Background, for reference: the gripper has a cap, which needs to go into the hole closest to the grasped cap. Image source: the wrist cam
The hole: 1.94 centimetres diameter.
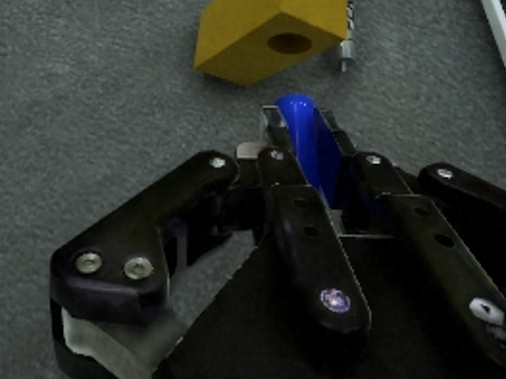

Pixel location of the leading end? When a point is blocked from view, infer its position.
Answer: (293, 103)

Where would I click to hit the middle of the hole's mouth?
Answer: (289, 44)

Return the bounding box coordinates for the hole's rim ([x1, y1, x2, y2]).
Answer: [267, 33, 312, 54]

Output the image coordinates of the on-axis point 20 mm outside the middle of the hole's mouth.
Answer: (287, 86)

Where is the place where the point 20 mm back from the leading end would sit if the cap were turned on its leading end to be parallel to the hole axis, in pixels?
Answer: (291, 149)

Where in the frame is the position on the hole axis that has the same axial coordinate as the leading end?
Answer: (286, 97)

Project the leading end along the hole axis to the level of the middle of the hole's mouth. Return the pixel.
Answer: (296, 51)

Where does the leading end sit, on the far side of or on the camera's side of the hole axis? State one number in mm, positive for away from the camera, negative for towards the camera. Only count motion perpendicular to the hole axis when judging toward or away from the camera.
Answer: +7.1

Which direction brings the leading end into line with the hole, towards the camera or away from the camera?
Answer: Towards

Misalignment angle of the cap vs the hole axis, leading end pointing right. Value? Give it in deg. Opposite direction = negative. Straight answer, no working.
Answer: -6

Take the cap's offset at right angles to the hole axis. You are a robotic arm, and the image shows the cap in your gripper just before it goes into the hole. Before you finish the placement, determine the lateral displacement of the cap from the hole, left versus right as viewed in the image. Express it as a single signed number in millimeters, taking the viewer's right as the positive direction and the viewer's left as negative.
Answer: +3.1 mm

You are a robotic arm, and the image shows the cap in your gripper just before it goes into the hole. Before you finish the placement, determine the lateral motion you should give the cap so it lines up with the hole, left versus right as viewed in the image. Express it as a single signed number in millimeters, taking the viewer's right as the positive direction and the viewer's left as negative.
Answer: -3.1 mm

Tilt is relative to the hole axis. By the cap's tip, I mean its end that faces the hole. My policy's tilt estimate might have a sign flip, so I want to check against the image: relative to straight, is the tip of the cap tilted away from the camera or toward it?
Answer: The tip is tilted away from the camera.
